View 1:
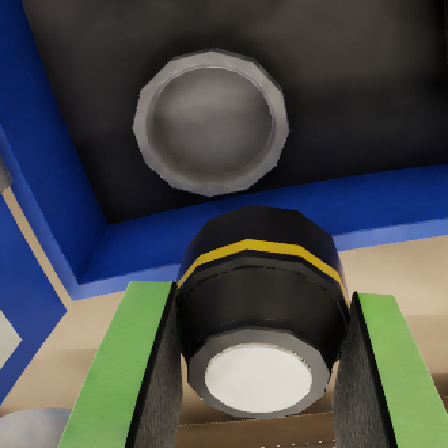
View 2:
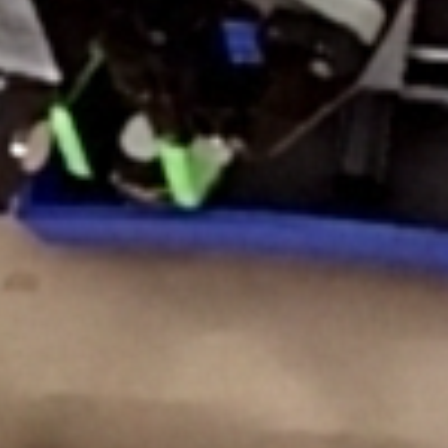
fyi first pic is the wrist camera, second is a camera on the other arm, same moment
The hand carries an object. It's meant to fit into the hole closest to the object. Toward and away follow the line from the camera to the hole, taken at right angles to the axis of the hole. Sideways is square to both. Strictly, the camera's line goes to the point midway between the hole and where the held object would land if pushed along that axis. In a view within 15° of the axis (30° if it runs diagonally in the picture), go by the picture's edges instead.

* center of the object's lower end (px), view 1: x=262, y=273
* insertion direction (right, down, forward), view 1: [-0.06, -0.67, 0.74]
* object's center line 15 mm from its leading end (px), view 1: x=260, y=332
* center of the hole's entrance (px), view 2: x=166, y=165
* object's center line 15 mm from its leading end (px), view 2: x=155, y=147

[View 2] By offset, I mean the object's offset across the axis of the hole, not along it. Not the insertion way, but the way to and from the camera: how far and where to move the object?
18.4 mm farther from the camera

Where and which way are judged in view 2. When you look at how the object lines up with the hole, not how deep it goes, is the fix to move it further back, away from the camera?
Yes
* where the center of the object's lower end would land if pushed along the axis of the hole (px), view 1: x=263, y=172

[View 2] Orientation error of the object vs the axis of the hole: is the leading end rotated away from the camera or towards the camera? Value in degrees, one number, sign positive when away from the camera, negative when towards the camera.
-1
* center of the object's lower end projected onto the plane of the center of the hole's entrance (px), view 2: x=190, y=205
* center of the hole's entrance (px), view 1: x=209, y=127
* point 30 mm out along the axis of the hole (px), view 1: x=191, y=179

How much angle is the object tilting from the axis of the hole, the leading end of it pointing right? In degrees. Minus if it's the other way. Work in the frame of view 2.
+1

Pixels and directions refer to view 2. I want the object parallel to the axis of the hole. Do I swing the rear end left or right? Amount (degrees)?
1 deg right
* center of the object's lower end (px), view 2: x=166, y=164
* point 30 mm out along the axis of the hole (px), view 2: x=149, y=135
